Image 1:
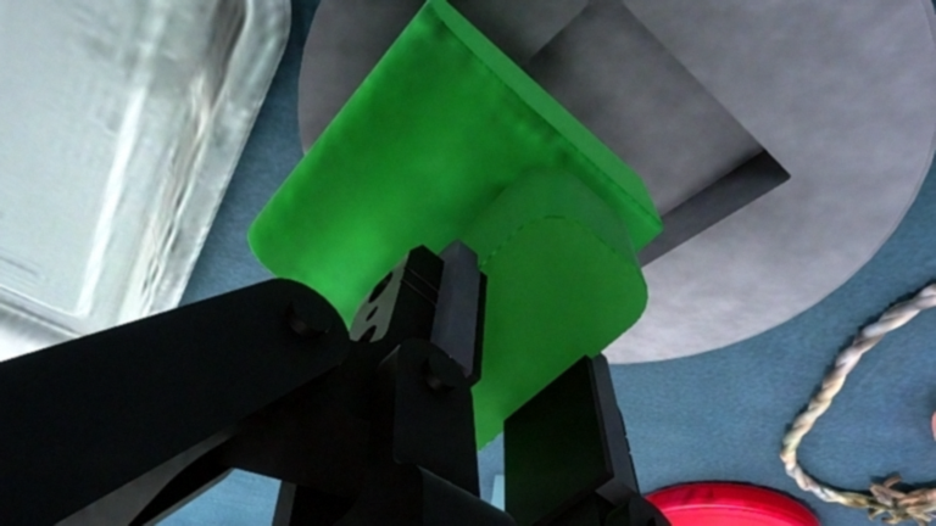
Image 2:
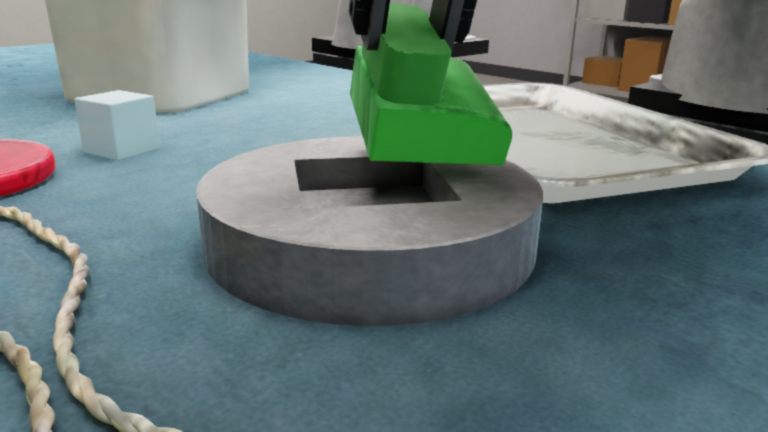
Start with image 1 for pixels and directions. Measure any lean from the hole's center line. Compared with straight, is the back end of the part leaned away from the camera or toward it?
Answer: Toward the camera

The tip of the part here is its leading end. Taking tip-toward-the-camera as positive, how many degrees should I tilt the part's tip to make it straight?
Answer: 15 degrees

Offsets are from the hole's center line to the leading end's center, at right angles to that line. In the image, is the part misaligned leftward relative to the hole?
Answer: Yes

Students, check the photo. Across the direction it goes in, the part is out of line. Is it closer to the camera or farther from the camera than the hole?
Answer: Closer

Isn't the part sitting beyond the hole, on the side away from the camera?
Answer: No

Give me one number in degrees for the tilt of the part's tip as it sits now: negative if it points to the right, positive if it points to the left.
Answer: +5°

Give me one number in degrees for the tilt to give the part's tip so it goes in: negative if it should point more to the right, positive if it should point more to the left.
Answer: -5°
